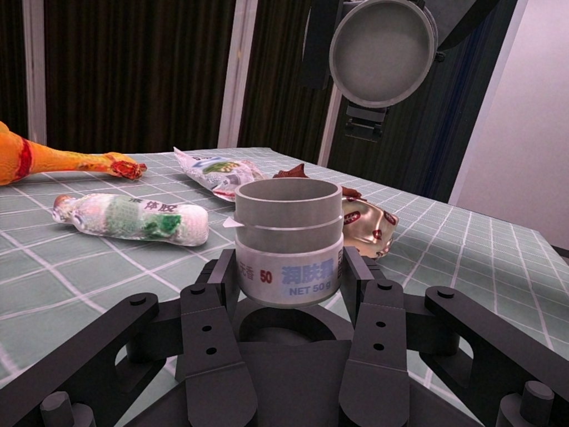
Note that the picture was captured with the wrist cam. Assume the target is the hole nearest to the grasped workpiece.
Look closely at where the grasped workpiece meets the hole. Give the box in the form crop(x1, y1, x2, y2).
crop(70, 40, 420, 390)
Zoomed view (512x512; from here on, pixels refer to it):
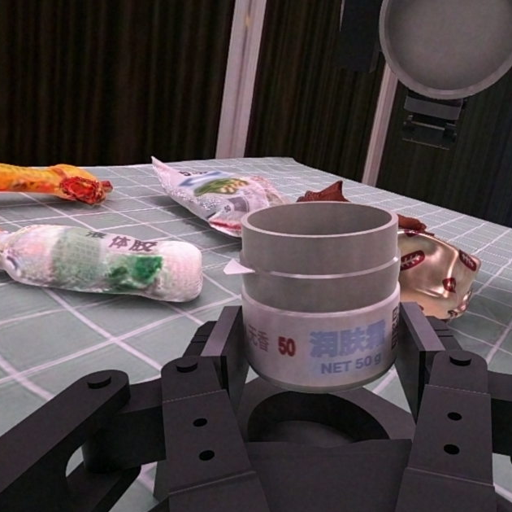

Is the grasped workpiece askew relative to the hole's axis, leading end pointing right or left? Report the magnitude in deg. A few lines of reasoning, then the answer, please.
Leading end at [321, 355]
30 mm back along its center line: [320, 267]
If it were straight, that would be at [341, 269]
The difference has a component of 21.6 px left
At about 3.28 px/mm, that's 21.6 / 3.28 = 6.6 mm
Its rear end leans asin(6.6 / 30) = 13° that way, so its leading end points right
=> right, 13°

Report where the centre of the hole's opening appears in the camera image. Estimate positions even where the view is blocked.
[321, 435]

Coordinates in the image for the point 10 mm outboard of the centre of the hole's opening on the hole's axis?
[327, 410]

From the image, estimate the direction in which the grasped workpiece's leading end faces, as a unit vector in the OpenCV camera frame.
[0.02, 0.95, 0.30]

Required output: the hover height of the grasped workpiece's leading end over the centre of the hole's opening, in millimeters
29.6 mm

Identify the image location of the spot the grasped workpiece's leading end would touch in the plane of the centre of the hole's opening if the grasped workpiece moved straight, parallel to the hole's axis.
[303, 430]
